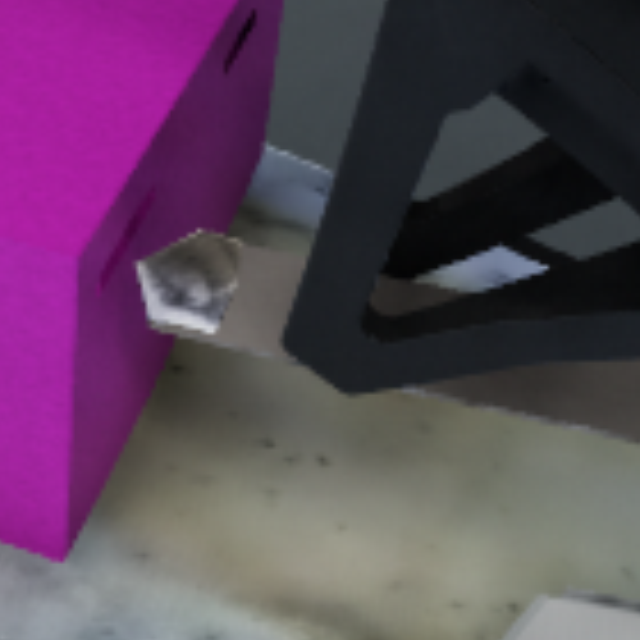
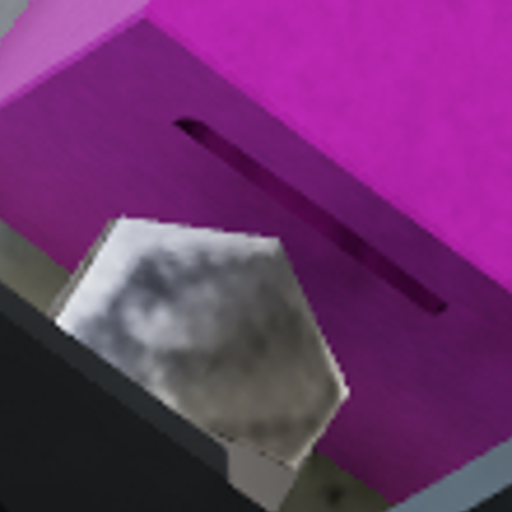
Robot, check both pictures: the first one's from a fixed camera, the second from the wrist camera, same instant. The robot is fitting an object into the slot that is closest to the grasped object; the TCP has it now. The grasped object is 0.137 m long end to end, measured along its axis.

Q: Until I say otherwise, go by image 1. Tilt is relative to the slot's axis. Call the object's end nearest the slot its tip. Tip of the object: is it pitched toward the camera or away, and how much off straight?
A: Away, 3°

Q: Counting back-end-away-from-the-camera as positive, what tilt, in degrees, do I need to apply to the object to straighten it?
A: 3 degrees

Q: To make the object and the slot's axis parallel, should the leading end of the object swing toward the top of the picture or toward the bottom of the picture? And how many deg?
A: Up, 2°

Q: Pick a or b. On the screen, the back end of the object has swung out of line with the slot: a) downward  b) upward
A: b

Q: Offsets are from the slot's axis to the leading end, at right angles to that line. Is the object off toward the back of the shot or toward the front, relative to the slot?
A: Toward the back

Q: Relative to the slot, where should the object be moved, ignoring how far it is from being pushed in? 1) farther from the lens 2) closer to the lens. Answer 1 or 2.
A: 2
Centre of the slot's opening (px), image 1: [127, 236]
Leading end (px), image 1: [135, 267]
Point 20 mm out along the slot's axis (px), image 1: [243, 267]
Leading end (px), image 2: [273, 241]
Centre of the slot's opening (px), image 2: [316, 217]
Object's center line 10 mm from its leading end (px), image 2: [211, 336]
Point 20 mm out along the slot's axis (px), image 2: [185, 418]
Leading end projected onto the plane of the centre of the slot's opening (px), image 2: [285, 222]
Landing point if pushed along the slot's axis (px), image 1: [124, 264]

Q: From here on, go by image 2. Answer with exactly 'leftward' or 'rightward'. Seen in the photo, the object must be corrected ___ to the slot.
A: rightward

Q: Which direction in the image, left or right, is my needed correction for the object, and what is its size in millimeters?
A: Right, 1.9 mm
